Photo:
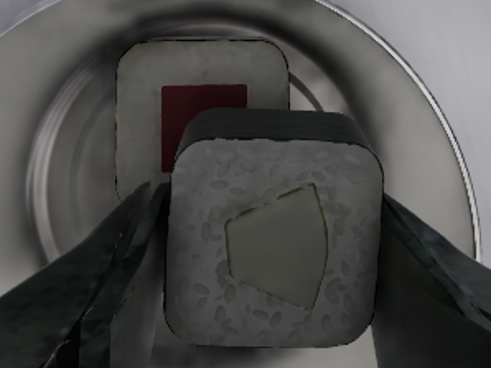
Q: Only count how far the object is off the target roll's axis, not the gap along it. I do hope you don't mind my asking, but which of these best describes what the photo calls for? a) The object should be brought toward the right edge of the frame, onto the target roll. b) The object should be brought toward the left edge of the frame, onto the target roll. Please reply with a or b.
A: b

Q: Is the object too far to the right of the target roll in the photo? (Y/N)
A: Y

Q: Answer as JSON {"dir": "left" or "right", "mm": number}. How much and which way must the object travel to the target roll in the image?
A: {"dir": "left", "mm": 16.3}

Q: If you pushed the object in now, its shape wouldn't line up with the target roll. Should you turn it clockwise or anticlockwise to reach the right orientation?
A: Turn it anticlockwise.

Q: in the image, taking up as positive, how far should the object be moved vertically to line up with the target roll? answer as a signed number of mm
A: +13.9 mm

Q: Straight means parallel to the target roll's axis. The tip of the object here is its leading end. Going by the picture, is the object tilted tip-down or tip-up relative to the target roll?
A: tip-up

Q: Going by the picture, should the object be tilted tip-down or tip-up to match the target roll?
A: tip-down
